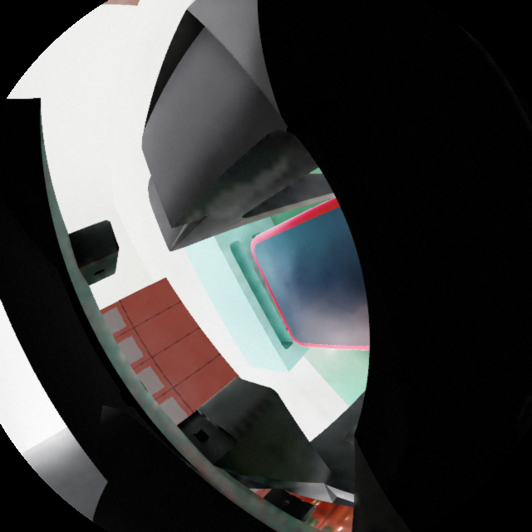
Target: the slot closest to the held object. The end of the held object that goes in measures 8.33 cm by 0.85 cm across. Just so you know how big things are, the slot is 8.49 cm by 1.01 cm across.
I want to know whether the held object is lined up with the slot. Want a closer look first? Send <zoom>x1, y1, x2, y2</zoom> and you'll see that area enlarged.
<zoom>180, 180, 410, 410</zoom>
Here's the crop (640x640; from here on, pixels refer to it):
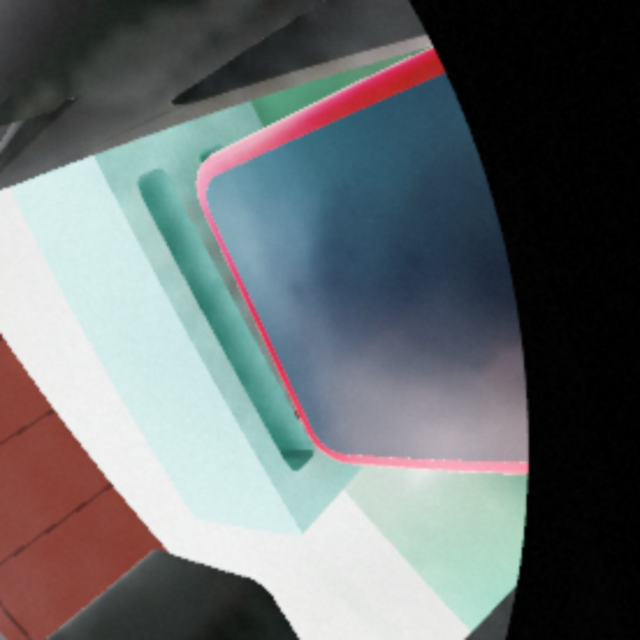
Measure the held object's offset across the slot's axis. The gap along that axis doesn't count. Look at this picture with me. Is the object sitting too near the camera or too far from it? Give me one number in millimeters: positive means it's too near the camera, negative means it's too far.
-7.2 mm
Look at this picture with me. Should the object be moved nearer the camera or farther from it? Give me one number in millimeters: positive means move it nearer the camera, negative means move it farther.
+7.2 mm
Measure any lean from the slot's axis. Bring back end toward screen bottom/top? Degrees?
Toward screen top, 5°
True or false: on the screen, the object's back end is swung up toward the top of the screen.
False
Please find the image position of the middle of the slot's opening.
(228, 325)
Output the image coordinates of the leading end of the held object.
(264, 320)
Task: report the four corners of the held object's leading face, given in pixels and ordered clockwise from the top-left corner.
(189, 190), (212, 179), (329, 432), (311, 449)
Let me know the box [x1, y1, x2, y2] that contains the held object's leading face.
[189, 179, 329, 449]
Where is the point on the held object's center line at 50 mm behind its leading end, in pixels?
(436, 294)
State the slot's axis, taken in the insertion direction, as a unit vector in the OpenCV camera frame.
[-0.60, 0.27, 0.75]
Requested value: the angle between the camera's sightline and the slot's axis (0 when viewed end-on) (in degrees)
38 degrees
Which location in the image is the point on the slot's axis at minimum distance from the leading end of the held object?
(241, 322)
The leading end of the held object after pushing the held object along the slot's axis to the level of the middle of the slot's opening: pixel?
(251, 323)
